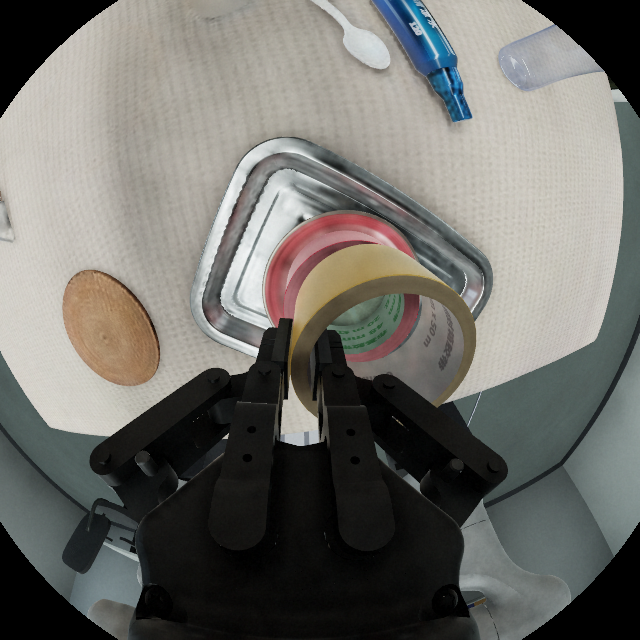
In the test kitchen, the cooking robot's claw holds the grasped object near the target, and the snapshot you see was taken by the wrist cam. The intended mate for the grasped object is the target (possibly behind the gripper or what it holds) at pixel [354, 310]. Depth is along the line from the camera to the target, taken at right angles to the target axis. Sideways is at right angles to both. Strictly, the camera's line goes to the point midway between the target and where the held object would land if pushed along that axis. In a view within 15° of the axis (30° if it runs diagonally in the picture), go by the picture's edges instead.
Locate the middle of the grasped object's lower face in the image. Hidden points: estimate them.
[366, 314]
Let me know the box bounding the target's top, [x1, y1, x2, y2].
[283, 239, 419, 367]
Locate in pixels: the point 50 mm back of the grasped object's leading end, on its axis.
[387, 362]
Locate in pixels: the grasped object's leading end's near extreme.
[337, 251]
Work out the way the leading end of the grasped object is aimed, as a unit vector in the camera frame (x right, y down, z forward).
[-0.04, -0.47, 0.88]
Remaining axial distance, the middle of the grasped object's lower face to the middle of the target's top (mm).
20.4 mm
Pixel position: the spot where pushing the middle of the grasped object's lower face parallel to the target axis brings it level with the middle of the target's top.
[360, 301]
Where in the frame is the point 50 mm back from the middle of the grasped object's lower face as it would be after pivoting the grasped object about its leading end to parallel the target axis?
[389, 360]
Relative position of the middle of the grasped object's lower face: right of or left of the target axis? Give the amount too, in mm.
Right, 6.4 mm
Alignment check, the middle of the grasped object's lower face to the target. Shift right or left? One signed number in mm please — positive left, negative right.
6.4
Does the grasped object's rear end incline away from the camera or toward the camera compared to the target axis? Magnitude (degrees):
Away, 0.4°
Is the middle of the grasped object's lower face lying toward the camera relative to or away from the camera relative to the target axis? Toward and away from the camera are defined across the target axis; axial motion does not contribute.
Toward
